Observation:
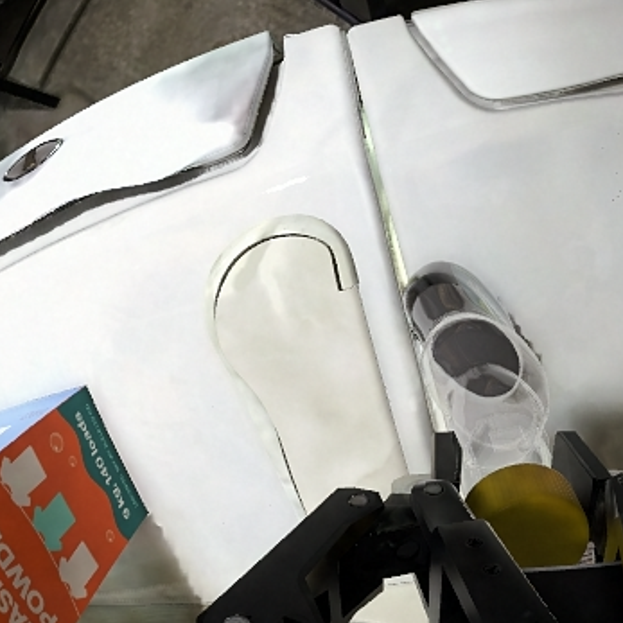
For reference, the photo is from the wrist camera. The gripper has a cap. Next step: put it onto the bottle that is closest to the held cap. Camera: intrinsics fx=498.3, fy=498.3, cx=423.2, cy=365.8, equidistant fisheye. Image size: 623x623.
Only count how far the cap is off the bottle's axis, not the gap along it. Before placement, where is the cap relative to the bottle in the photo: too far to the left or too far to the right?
It's too far to the left.

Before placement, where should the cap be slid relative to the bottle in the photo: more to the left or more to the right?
It should be slid more to the right.

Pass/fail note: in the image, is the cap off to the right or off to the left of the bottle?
Off to the left

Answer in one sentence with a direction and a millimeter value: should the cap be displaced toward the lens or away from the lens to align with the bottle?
It should be displaced 8.7 mm away from the lens.
